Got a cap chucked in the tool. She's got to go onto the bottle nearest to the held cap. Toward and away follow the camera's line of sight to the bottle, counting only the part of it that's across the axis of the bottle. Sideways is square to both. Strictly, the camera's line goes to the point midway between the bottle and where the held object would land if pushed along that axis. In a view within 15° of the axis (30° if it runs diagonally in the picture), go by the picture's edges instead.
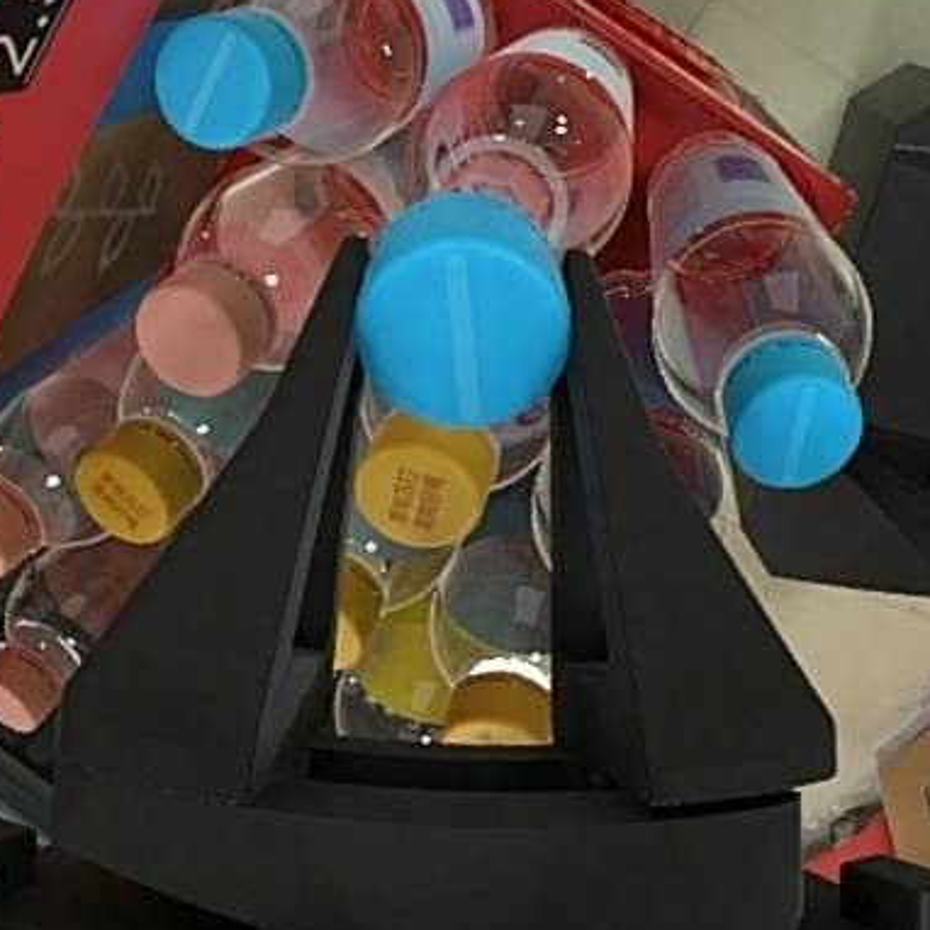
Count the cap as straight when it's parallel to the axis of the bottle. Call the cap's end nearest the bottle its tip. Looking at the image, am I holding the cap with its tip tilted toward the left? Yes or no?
Yes

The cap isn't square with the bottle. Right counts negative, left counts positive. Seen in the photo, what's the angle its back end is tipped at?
-10°

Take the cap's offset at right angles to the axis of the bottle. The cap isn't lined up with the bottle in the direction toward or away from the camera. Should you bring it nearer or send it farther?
Farther

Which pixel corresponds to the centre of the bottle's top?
(482, 229)

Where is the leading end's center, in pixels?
(463, 284)

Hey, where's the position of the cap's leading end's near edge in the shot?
(509, 203)

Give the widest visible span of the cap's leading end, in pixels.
194 px

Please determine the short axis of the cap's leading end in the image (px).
177 px

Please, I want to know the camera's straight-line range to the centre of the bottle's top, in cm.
17.6 cm

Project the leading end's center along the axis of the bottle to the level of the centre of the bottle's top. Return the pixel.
(504, 212)
